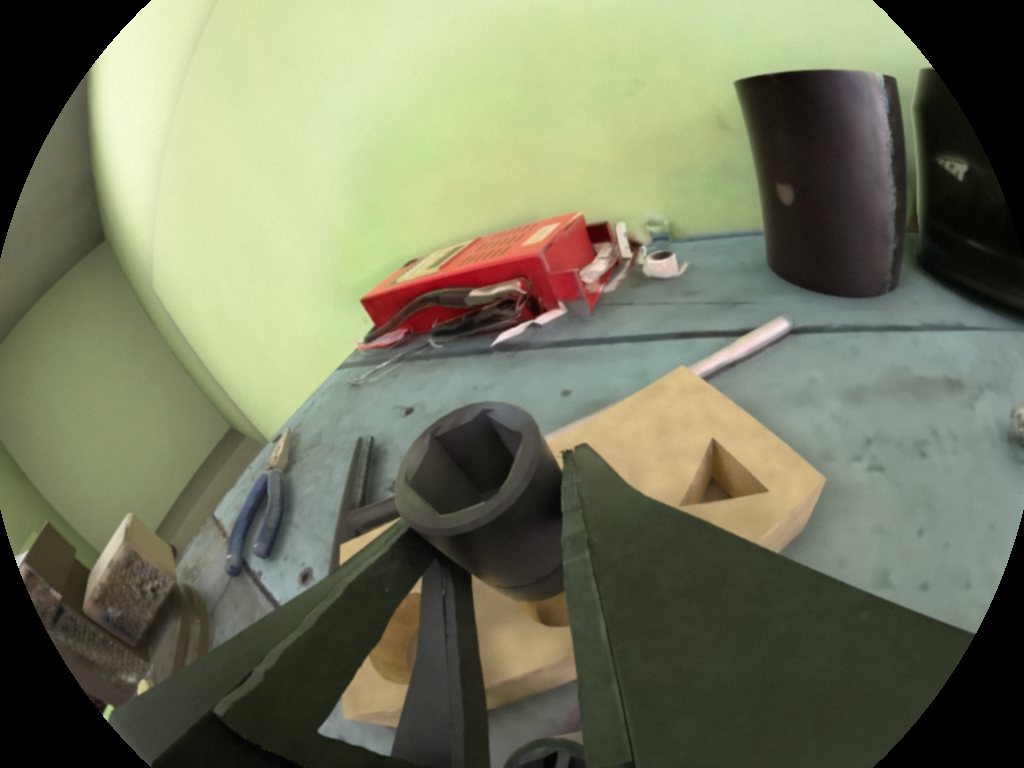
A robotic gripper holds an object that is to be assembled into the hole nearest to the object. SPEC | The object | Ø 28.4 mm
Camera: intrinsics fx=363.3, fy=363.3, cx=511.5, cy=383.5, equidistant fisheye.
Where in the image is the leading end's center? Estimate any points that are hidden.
(536, 548)
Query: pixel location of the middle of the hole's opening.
(564, 573)
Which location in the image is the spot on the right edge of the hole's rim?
(621, 560)
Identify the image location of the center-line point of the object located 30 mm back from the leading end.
(481, 484)
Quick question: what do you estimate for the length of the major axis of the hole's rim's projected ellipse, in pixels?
115 px
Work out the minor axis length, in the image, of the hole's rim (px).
98 px
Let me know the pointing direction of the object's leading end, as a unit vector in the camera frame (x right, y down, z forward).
[0.39, 0.72, 0.58]
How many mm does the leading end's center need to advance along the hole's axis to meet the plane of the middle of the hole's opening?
22 mm
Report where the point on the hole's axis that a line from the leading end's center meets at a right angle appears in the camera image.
(539, 541)
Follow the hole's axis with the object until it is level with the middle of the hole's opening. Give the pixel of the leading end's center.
(561, 579)
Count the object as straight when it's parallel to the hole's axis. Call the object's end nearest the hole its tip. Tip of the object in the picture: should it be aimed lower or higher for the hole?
lower
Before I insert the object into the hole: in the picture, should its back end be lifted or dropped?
Lifted
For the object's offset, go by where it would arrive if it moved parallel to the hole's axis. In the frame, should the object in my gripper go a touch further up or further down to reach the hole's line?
up
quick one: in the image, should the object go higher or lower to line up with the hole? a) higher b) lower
a
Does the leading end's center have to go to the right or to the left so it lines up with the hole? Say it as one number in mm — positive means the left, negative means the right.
-1
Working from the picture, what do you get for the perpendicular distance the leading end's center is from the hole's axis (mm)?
2 mm
